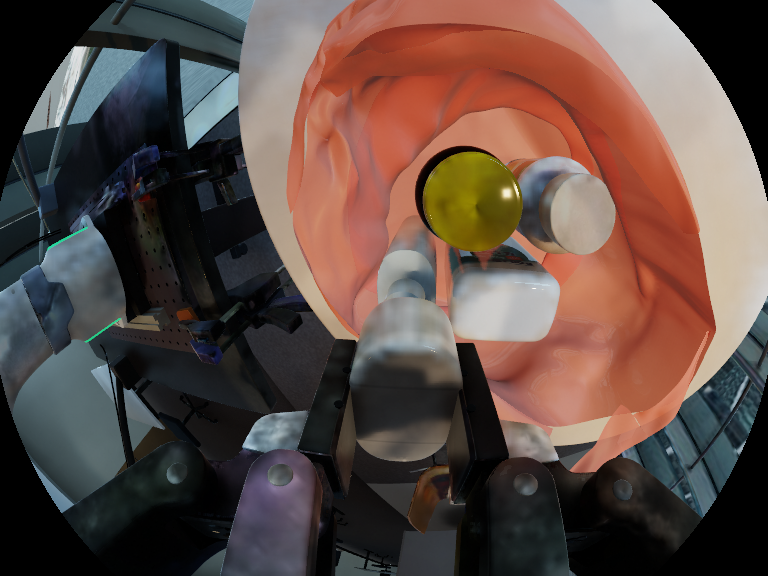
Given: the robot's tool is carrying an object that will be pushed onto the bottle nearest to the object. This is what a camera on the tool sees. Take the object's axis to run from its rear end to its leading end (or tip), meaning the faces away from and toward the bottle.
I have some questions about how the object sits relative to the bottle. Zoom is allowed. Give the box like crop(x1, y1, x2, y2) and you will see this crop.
crop(320, 250, 520, 450)
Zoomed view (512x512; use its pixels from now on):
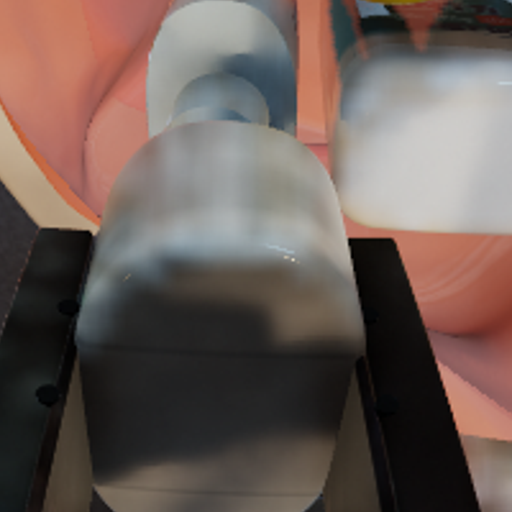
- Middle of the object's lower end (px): x=217, y=294
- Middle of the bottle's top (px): x=212, y=154
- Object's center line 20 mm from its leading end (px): x=214, y=425
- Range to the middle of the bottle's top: 11.6 cm
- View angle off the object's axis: 40°
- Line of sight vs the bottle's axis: 30°
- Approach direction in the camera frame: [0.16, -0.42, 0.89]
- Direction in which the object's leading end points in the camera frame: [0.07, -0.40, 0.91]
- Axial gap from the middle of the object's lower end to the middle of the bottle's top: 38.8 mm
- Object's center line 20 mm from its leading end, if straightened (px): x=195, y=427
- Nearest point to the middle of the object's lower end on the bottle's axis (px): x=178, y=311
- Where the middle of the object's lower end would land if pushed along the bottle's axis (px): x=240, y=138
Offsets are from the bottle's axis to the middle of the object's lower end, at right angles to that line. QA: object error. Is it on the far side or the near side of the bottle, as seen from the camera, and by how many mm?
Near side, 3.9 mm
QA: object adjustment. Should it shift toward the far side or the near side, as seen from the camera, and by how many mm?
Far side, 3.9 mm
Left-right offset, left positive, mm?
-4.2 mm
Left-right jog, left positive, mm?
4.2 mm
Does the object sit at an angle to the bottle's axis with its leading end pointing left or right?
Left
